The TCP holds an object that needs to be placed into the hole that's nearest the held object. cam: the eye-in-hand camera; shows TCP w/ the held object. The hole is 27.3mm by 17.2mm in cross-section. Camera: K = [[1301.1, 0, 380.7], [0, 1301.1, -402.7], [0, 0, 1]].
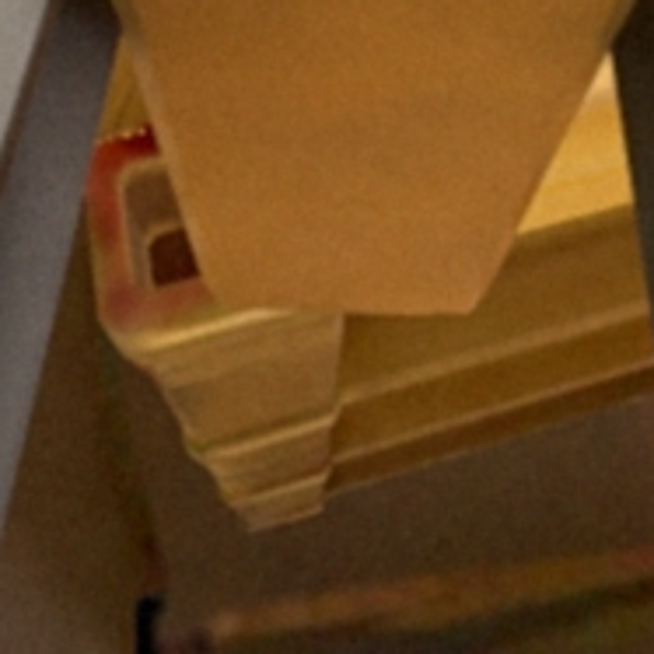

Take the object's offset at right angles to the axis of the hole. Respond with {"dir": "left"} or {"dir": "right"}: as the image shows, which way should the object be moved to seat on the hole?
{"dir": "left"}
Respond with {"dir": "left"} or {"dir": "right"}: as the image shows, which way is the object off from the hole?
{"dir": "right"}
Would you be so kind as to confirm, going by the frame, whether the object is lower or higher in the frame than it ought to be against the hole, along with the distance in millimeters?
Lower, 5.7 mm
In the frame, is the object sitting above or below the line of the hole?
Below
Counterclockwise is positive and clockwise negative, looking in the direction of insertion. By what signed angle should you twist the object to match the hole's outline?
+16°
